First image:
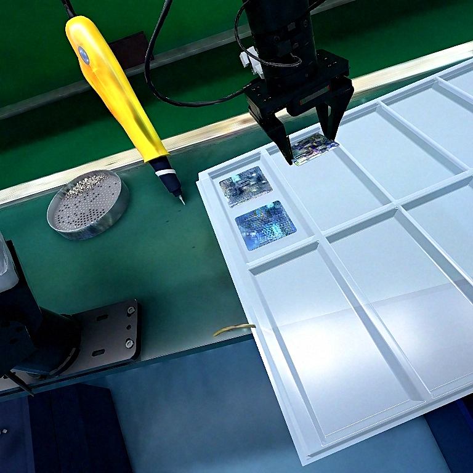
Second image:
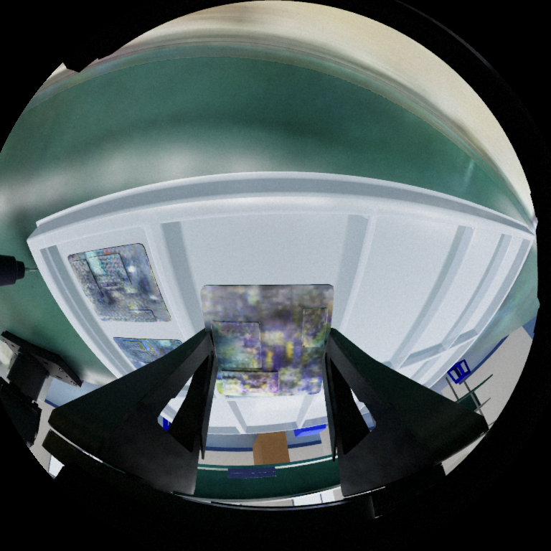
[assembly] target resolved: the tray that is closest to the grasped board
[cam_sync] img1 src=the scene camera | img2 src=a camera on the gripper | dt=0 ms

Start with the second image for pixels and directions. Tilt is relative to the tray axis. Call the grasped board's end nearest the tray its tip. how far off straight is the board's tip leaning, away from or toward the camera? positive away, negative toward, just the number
+20°

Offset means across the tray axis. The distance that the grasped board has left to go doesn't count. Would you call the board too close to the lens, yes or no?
Yes

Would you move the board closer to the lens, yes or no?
No

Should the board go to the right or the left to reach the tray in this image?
The right

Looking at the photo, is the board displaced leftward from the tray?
Yes

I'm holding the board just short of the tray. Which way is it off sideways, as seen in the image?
Left.

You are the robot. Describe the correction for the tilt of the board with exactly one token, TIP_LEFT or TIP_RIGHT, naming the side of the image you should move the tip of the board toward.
TIP_LEFT
